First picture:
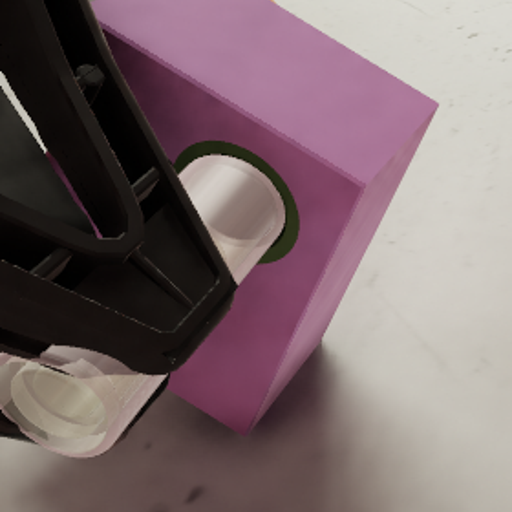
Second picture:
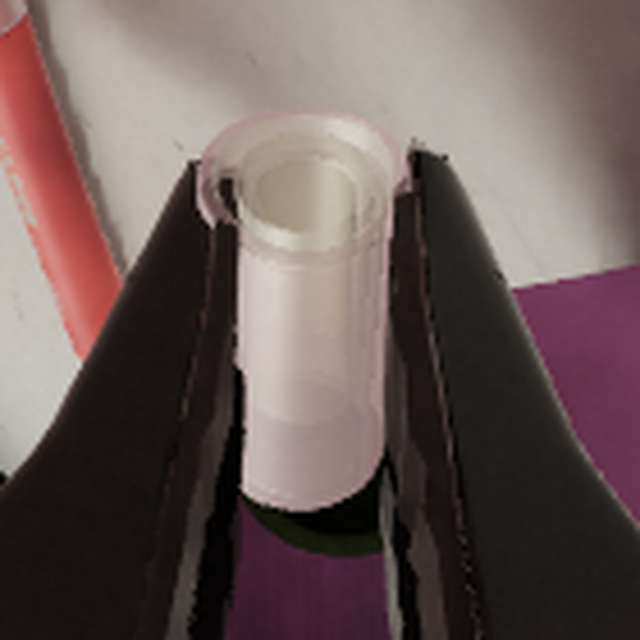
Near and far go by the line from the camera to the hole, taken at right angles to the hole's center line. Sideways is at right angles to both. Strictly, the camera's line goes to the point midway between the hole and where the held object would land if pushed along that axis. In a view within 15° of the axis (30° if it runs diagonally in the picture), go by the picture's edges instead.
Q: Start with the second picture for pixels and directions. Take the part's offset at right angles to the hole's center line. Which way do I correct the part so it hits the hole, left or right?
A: right
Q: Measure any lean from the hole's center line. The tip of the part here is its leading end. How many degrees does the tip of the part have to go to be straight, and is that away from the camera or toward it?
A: 4.8°, away from the camera
